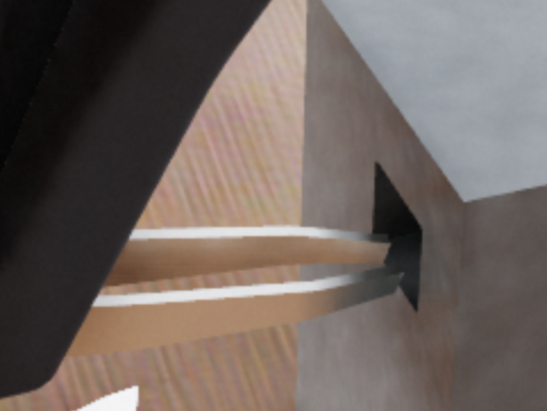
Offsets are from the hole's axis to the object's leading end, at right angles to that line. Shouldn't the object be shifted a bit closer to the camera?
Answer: No
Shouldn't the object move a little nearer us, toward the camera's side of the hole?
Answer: No
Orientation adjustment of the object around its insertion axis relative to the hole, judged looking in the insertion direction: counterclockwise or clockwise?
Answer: counterclockwise
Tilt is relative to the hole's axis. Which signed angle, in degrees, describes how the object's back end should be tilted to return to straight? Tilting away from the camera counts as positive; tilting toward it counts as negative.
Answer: +6.0°
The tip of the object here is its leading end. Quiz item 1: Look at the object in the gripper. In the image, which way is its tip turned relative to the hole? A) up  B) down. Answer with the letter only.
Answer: B
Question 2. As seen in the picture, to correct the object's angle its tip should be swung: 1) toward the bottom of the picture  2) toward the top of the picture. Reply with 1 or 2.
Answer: 2
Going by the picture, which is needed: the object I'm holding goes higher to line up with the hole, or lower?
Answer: higher
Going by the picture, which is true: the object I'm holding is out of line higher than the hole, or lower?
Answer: lower
